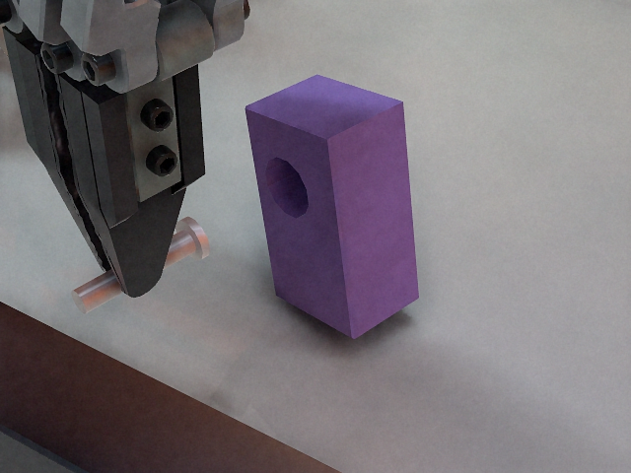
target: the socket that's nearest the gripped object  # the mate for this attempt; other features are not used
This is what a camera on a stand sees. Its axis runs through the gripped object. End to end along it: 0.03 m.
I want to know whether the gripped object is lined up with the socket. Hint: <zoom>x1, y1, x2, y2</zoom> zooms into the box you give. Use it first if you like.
<zoom>10, 70, 360, 420</zoom>
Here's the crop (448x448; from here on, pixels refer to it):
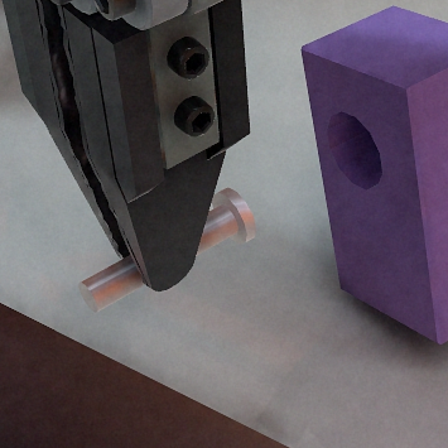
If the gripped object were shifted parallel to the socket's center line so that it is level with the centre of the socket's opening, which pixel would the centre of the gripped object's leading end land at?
(371, 145)
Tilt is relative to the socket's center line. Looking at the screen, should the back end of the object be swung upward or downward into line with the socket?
upward
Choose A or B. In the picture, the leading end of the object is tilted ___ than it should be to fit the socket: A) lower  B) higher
B
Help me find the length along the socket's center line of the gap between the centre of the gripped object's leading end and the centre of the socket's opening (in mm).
30 mm
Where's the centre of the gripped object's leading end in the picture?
(238, 213)
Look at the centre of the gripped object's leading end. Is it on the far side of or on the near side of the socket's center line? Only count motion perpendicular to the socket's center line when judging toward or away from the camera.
Near side
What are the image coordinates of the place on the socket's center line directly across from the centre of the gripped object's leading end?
(223, 218)
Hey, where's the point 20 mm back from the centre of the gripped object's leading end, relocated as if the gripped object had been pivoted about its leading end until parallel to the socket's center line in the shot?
(140, 263)
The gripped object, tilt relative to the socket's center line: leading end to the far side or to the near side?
Near side
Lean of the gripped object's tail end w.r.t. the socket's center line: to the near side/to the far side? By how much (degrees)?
Far side, 2°
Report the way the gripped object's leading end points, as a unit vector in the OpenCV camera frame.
[0.75, -0.45, 0.49]
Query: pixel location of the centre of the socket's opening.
(354, 151)
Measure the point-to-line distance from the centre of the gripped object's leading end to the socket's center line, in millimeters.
6 mm
